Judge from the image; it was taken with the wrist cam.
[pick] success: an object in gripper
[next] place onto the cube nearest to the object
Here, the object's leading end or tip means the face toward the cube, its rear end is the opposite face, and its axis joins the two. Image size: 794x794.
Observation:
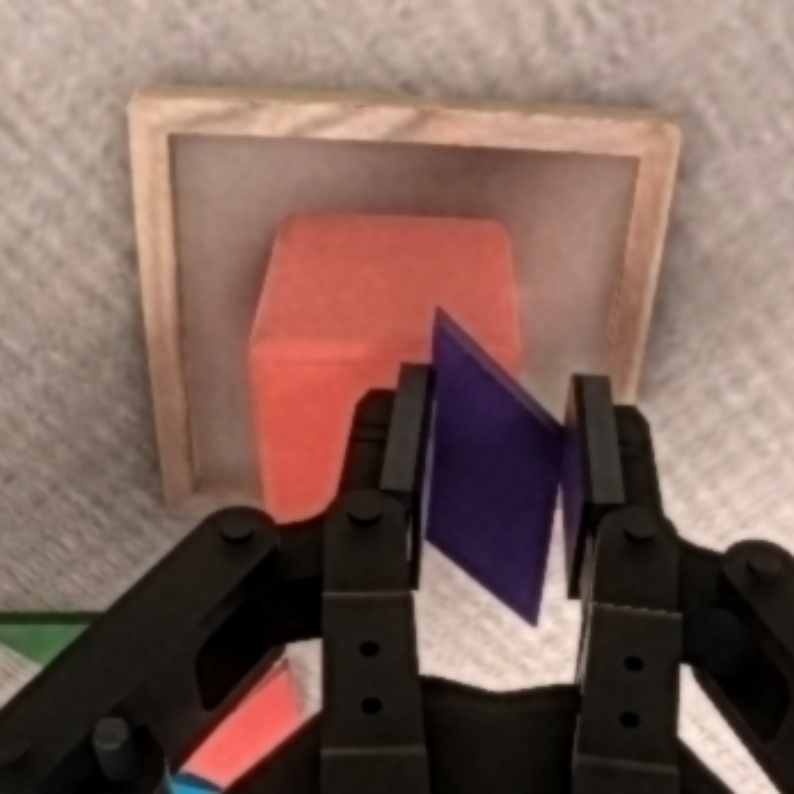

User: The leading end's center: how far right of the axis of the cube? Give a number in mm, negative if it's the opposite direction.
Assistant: 21

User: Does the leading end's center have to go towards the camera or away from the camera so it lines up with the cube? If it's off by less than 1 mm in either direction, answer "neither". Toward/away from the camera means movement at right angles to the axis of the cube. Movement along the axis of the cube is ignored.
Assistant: Away

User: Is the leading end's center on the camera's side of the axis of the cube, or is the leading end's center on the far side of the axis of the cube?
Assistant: Camera's side

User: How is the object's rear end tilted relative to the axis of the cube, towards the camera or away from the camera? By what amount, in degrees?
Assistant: 0°
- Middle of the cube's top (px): [385, 454]
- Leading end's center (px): [491, 474]
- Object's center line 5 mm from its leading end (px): [491, 491]
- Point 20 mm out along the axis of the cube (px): [381, 521]
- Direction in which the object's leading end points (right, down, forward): [0.01, -0.55, 0.83]
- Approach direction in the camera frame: [-0.04, -0.55, 0.83]
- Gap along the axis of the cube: 11 mm
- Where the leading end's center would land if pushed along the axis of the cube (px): [489, 439]
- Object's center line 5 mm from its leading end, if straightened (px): [492, 491]
